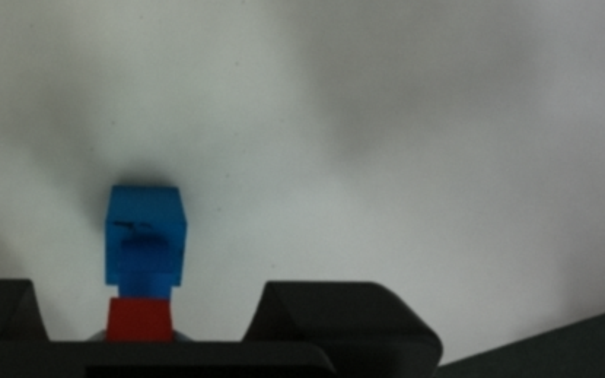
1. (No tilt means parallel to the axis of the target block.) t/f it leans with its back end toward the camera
true
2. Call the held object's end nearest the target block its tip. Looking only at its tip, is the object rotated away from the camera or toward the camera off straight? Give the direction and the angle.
Away from the camera, 4°
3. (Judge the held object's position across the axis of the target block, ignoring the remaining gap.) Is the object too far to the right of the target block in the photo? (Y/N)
N
